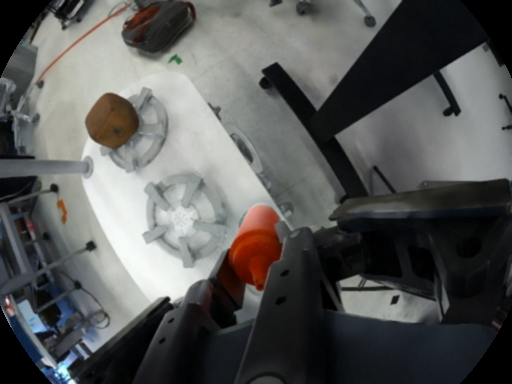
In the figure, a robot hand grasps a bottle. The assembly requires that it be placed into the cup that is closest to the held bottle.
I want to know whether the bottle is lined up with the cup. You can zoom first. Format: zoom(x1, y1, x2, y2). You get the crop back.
zoom(170, 160, 320, 310)
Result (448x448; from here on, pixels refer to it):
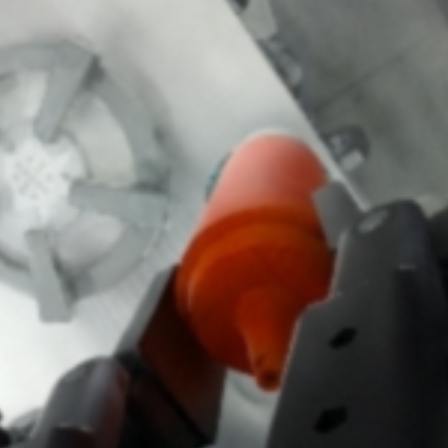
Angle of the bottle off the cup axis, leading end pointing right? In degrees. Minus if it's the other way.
-1
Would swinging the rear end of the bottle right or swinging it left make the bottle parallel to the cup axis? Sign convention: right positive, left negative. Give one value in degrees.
-1
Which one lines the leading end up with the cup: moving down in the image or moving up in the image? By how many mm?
Down, 10.9 mm
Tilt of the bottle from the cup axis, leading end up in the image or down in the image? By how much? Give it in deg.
Up, 1°
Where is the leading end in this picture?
(273, 185)
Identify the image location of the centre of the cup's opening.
(270, 205)
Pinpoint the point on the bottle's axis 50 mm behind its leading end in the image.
(271, 236)
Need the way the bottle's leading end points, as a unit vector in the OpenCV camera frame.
[0.04, -0.09, 1.00]
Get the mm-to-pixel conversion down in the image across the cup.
2.7
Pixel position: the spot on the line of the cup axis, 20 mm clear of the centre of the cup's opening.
(269, 221)
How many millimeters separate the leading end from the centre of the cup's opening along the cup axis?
Unclear when looking along the axis: about 12 to 34 mm. A side view would help.
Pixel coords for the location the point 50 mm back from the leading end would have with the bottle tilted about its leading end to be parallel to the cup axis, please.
(269, 232)
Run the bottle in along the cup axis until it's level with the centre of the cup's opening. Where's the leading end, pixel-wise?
(274, 175)
